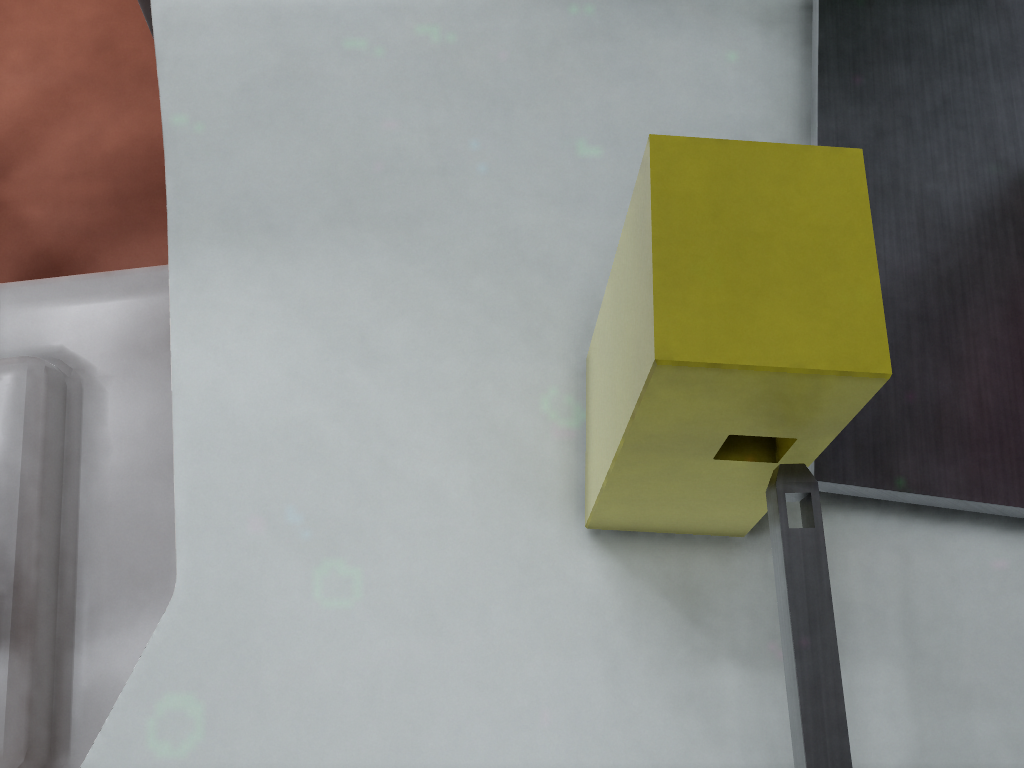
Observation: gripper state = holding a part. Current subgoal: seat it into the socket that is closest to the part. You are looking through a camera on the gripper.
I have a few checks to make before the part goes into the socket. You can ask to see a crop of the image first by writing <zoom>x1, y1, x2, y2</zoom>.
<zoom>650, 370, 950, 670</zoom>
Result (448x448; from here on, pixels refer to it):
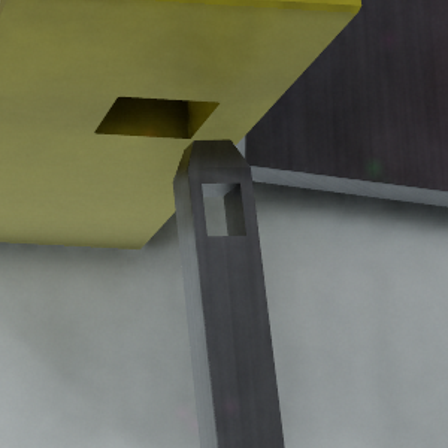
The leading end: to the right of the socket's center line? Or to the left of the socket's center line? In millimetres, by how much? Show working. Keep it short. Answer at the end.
Leading end at x=207, y=144, socket at x=155, y=118
Gap along the axis ≈ 5.7 mm
Pushed straight in, it lands at x=204, y=102
Its miss has a component of 49.7 px right
Scale that way ≈ 7.83 px/mm
Offset = 49.7 / 7.83 = 6.3 mm
=> 6.3 mm right
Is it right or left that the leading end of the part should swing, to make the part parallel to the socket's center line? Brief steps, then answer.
Leading end at x=207, y=144
30 mm back along its center line: x=234, y=383
If it were straight, that would be at x=226, y=379
The difference has a component of 8.0 px right
At about 8.57 px/mm, that's 8.0 / 8.57 = 0.9 mm
Its back end leans asin(0.9 / 30) = 2° that way, so its leading end points left
=> Right
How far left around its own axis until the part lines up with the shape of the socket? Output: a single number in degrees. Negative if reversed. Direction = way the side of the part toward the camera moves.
-4
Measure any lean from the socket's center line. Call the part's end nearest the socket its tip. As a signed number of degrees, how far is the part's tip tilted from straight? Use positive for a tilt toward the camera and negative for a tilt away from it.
+7°
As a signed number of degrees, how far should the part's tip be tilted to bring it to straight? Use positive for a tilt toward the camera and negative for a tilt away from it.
-7°
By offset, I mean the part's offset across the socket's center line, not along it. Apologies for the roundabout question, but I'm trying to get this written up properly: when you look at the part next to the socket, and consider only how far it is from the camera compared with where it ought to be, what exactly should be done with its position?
Move it farther from the camera
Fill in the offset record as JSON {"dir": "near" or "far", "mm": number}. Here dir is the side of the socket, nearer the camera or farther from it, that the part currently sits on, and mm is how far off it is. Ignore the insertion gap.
{"dir": "near", "mm": 4.5}
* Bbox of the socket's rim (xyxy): [93, 96, 221, 139]
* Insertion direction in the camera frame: [0.04, -0.90, 0.43]
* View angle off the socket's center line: 69°
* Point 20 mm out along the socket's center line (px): x=165, y=264
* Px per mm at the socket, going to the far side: 2.8
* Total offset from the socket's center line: 7.8 mm
